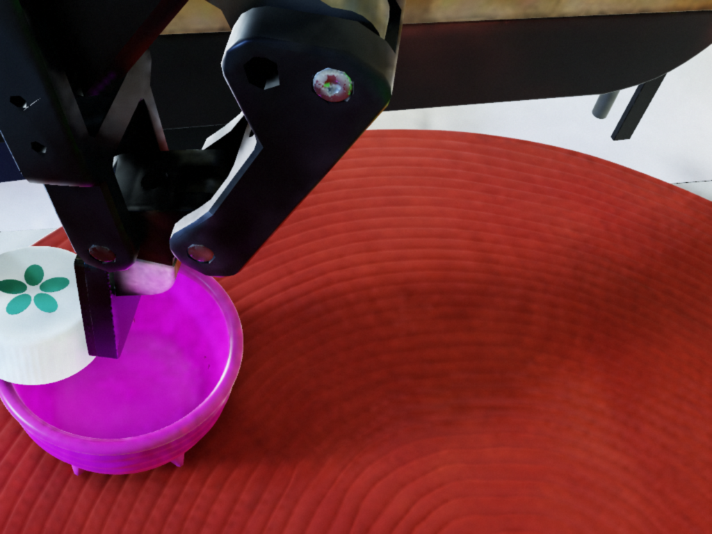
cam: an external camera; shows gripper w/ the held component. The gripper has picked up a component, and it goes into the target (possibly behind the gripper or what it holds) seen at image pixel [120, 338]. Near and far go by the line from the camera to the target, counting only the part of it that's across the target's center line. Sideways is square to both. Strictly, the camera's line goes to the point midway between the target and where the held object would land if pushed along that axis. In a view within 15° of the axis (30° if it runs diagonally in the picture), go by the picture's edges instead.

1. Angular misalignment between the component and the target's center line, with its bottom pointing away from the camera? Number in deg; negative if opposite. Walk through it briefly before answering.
Bottom at (41, 335)
10 mm back along its center line: (36, 308)
If it were straight, that would be at (34, 310)
The difference has a component of 2.5 px farther from the camera
At about 3.51 px/mm, that's 2.5 / 3.51 = 0.7 mm
Its tail end leans asin(0.7 / 10) = 4° that way, so its bottom points closer to the camera
=> -4

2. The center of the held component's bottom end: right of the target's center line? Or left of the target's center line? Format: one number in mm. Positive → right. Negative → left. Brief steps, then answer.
Bottom at (41, 335), target at (120, 338)
Gap along the axis ≈ 2.9 mm
Pushed straight in, it lands at (43, 342)
Its miss has a component of 76.5 px left
Scale that way ≈ 4.38 px/mm
Offset = 76.5 / 4.38 = 17.5 mm
=> -17.5
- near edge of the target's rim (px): (142, 434)
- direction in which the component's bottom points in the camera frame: [-0.16, 0.68, 0.71]
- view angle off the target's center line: 34°
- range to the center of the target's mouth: 21.1 cm
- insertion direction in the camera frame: [-0.14, 0.62, 0.77]
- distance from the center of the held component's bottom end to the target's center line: 17.8 mm
